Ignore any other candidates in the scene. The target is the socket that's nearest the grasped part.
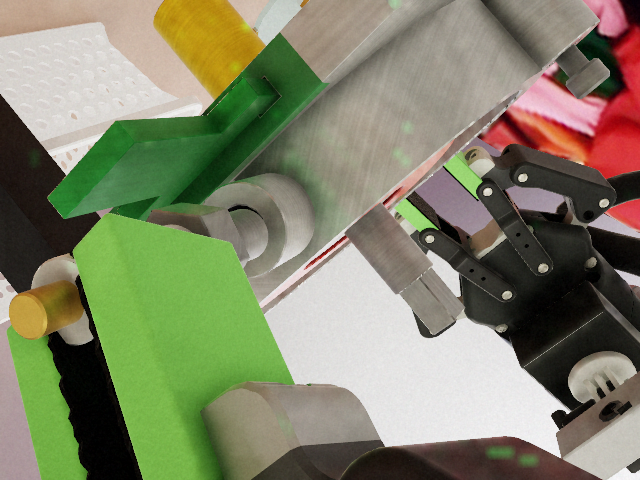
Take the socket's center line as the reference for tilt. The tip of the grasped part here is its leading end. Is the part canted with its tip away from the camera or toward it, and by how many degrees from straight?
Tip toward the camera, 3°
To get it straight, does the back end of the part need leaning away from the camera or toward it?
Toward the camera
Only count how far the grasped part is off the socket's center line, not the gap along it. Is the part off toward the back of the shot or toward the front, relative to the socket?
Toward the front
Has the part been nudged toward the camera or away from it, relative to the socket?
Toward it
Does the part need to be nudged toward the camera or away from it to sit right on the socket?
Away from it
